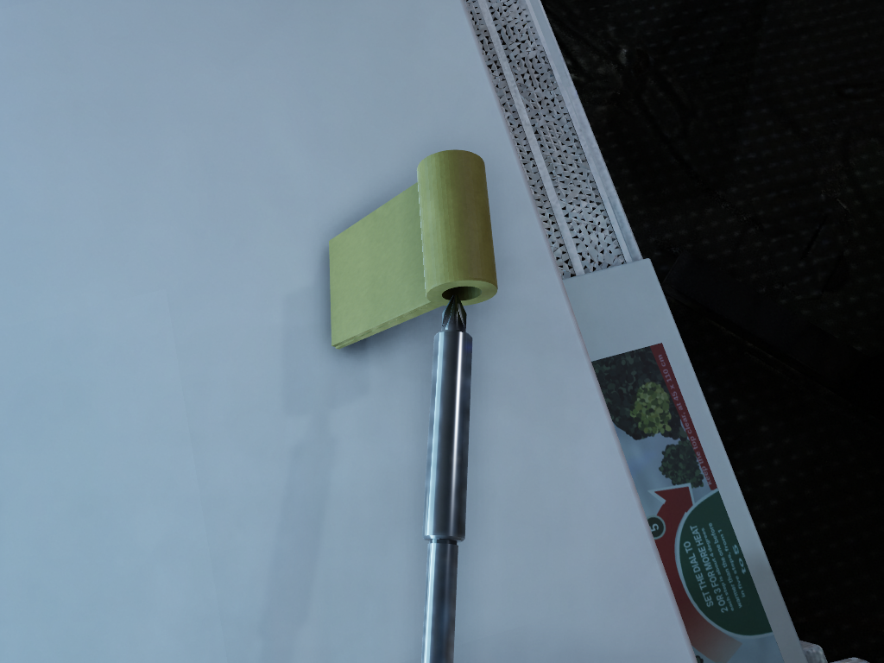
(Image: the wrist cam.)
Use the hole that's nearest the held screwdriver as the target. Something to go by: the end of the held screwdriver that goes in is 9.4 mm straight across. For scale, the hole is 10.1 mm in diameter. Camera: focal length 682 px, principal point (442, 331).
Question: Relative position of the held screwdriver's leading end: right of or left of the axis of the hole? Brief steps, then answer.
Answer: Leading end at (455, 295), hole at (461, 293)
Gap along the axis ≈ 0.2 mm
Pushed straight in, it lands at (455, 294)
Its miss has a component of 6.5 px left
Scale that way ≈ 4.0 px/mm
Offset = 6.5 / 4.0 = 1.6 mm
Answer: Left
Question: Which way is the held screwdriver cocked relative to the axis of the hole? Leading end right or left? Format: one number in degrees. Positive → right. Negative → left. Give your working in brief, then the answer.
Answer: Leading end at (455, 295)
50 mm back along its center line: (445, 498)
If it were straight, that would be at (472, 500)
The difference has a component of 26.7 px left
At about 4.44 px/mm, that's 26.7 / 4.44 = 6.0 mm
Its tail end leans asin(6.0 / 50) = 7° that way, so its leading end points right
Answer: 7
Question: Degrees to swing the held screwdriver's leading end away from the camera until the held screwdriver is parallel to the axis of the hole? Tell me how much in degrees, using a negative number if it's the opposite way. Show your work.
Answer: If it were straight, the held screwdriver would be seen about 69° from end-on
It's seen about 65° from end-on
Its tail end leans 69 - 65 = 4° toward the camera, so its leading end points away from the camera
Answer: -4
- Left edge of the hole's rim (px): (441, 295)
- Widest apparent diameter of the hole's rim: 40 px
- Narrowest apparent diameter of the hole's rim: 14 px
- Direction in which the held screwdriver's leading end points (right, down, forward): [0.05, -0.92, 0.38]
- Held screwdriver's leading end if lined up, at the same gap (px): (461, 294)
